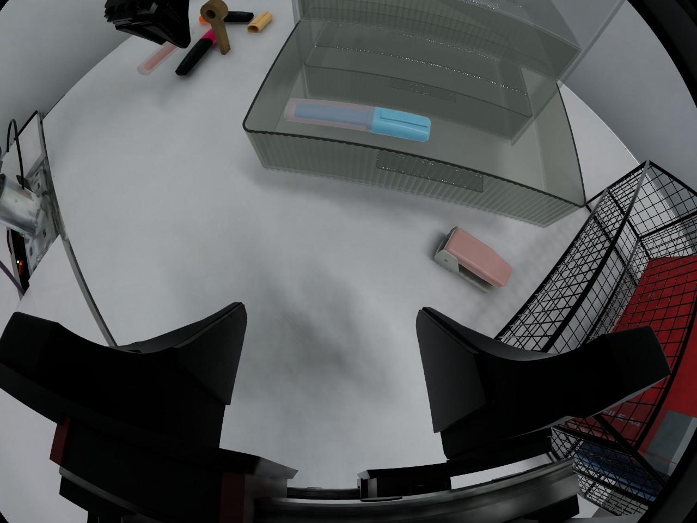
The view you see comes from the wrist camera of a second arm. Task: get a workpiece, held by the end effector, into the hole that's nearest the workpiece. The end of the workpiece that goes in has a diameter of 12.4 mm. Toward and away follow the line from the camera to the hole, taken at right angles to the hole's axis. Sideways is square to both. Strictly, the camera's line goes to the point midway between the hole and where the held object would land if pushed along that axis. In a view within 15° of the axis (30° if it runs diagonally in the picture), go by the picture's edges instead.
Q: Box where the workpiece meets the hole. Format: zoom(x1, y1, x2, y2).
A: zoom(150, 0, 250, 100)
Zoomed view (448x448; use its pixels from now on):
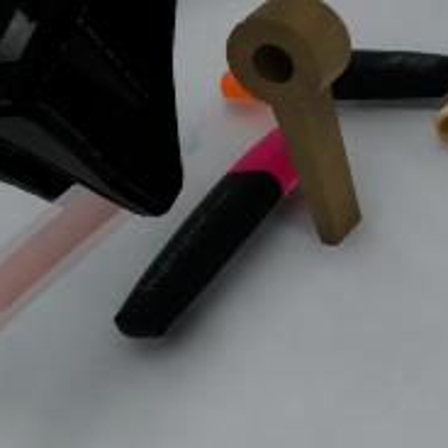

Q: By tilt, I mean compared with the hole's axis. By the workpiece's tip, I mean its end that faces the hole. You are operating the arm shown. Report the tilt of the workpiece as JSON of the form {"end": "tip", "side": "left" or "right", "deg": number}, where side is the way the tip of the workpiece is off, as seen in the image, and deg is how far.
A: {"end": "tip", "side": "right", "deg": 6.8}

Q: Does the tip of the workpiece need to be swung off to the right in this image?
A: No.

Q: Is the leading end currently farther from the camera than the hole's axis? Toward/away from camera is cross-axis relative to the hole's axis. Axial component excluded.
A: no

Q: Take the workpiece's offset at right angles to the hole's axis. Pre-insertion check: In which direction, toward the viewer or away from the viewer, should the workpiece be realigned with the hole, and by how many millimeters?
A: Away from the viewer, 2.5 mm
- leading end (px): (202, 121)
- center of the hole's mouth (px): (272, 63)
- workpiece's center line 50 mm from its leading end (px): (74, 221)
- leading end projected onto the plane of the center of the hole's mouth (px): (274, 56)
